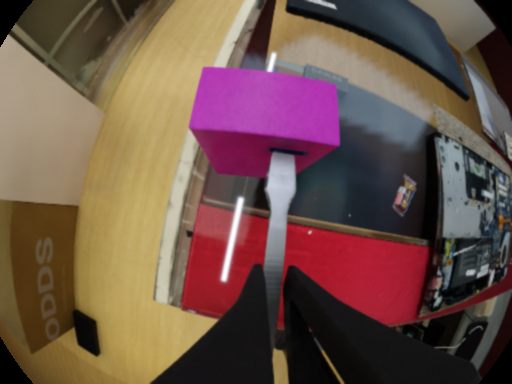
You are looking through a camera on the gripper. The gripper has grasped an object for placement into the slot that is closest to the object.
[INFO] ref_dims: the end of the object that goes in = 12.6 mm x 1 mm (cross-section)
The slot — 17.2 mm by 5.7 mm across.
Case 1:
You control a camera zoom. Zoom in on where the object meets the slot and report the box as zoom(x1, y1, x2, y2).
zoom(200, 80, 370, 250)
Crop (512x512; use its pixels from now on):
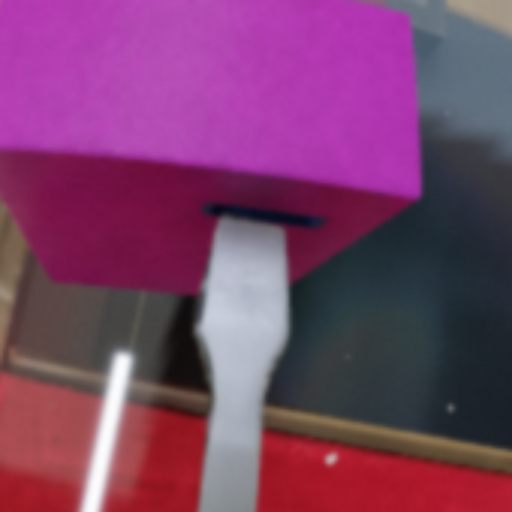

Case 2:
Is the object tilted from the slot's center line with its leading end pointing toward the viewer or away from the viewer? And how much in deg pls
Away, 0.9 degrees

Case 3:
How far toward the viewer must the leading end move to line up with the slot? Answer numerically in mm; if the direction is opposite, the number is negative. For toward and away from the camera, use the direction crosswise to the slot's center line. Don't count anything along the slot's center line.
-7

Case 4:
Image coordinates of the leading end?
(251, 216)

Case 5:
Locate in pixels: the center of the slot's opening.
(264, 215)

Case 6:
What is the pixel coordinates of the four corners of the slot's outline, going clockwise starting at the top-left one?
(214, 204), (321, 218), (310, 227), (209, 214)

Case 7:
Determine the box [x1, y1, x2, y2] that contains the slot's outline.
[209, 204, 321, 227]

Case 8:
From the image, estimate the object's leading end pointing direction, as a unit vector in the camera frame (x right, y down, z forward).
[0.09, -0.99, 0.11]

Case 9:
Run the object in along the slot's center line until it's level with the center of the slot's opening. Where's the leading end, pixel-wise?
(252, 201)

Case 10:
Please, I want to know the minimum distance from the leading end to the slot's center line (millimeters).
7 mm
